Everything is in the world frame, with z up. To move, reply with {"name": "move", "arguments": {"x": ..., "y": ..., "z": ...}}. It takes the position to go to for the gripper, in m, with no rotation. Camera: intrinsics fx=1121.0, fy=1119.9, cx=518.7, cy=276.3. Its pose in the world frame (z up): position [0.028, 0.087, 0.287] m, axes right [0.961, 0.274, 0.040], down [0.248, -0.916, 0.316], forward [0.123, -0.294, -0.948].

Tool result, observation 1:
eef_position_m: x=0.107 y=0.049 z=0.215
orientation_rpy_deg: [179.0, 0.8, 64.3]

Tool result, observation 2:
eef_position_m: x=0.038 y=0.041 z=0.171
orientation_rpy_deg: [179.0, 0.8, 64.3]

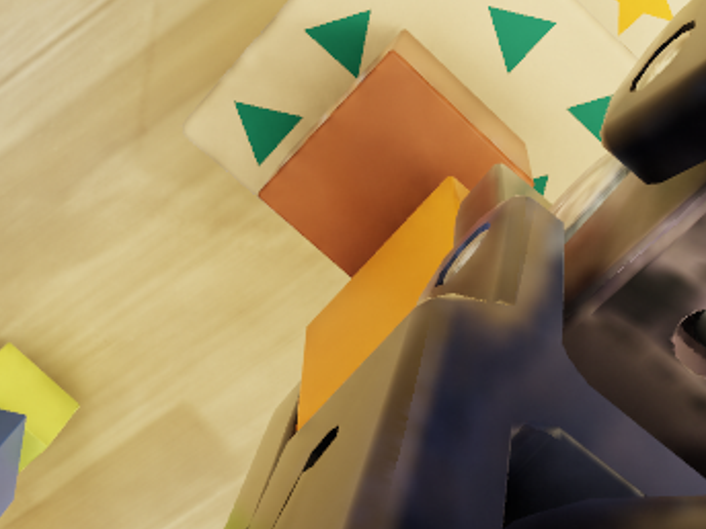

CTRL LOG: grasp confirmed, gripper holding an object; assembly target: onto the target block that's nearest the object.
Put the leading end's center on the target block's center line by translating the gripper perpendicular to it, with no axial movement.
{"name": "move", "arguments": {"x": 0.027, "y": 0.051, "z": 0.171}}
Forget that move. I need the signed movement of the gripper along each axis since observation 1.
x=-0.069 y=-0.008 z=-0.044
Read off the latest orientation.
[179.0, 0.8, 64.3]
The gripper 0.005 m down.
{"name": "move", "arguments": {"x": 0.038, "y": 0.041, "z": 0.166}}
